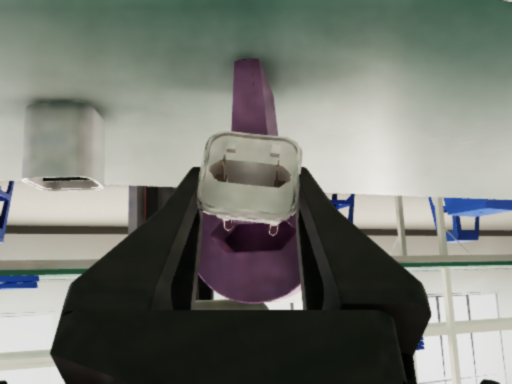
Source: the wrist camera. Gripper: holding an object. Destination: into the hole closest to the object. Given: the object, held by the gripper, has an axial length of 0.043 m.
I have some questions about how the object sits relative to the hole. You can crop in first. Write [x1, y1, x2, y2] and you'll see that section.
[150, 120, 330, 300]
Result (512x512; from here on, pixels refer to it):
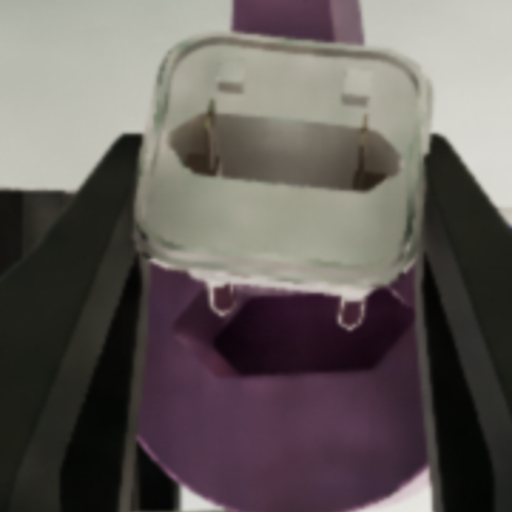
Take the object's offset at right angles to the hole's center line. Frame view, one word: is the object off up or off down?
up
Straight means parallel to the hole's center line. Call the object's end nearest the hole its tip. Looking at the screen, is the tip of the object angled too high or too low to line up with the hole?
Too low
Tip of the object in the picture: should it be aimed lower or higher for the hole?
higher
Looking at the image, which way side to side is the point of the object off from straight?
Left
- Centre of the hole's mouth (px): [291, 322]
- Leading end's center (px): [286, 313]
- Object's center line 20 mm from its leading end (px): [285, 239]
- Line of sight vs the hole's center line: 11.8°
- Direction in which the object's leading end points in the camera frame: [0.00, 0.53, 0.85]
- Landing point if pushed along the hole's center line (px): [292, 317]
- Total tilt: 24.1°
